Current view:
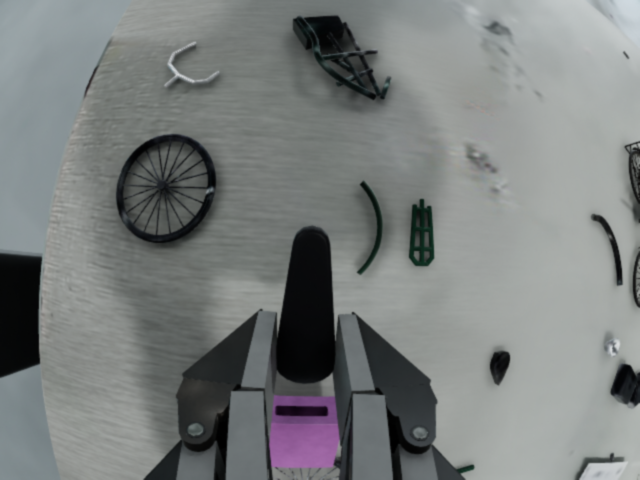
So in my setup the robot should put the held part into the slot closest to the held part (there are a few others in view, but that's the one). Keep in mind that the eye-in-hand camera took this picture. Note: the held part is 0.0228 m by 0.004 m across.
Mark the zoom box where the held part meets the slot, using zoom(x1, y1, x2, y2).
zoom(150, 100, 520, 470)
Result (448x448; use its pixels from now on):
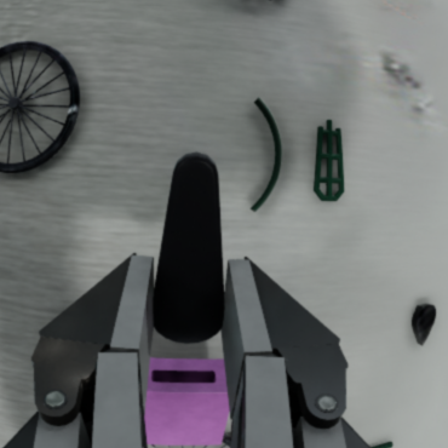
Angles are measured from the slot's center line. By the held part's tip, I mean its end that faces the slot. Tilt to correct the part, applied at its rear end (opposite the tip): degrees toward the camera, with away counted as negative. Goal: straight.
-4°
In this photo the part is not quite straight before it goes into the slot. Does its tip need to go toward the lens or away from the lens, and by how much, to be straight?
Toward the lens, 4°
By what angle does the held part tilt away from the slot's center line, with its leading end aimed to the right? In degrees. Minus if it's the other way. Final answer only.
+1
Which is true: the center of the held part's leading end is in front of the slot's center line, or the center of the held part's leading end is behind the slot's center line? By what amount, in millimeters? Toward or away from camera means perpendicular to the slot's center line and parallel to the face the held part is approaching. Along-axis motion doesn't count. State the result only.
In front, 8 mm
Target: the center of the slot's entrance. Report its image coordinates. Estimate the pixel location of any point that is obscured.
[183, 376]
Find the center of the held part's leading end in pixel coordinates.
[186, 340]
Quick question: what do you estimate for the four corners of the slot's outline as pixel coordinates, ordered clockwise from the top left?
[151, 369], [214, 370], [216, 382], [151, 381]
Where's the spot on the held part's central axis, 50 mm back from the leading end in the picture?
[192, 209]
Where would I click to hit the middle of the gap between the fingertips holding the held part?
[188, 296]
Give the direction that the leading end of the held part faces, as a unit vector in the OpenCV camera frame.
[-0.06, 0.92, 0.39]
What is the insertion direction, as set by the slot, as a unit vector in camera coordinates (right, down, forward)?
[-0.08, 0.94, 0.32]
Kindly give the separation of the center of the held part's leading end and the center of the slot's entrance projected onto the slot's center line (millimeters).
29 mm
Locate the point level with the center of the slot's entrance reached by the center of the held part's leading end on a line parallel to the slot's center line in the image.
[182, 392]
